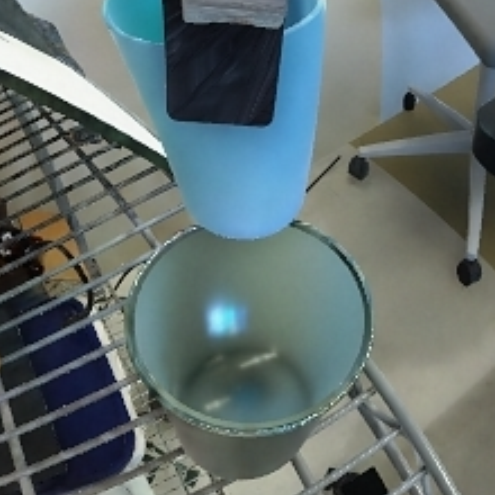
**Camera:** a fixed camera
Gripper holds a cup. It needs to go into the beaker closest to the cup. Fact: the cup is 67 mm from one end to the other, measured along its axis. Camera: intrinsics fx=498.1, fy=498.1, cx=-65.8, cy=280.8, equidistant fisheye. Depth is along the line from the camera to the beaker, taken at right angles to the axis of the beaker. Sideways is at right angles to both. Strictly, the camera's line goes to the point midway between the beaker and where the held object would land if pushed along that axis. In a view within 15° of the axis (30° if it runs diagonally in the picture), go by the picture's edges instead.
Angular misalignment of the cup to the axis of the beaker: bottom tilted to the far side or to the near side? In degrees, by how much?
5° to the far side

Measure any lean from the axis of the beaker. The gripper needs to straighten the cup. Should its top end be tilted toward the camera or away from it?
away

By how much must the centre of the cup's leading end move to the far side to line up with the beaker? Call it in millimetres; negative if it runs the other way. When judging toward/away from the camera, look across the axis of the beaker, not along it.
-36

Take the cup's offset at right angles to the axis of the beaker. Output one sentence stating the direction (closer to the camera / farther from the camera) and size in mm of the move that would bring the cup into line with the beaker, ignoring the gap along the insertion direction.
Move it 36 mm closer to the camera.
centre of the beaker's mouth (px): (249, 306)
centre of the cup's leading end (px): (243, 190)
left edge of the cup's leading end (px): (182, 192)
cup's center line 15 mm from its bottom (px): (241, 154)
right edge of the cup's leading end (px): (304, 189)
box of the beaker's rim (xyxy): [128, 215, 369, 428]
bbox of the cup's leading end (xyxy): [183, 146, 304, 241]
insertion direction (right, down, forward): [0.46, 0.63, 0.63]
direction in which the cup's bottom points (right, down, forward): [0.48, 0.55, 0.68]
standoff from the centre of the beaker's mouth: 11 mm
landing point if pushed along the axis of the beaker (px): (245, 215)
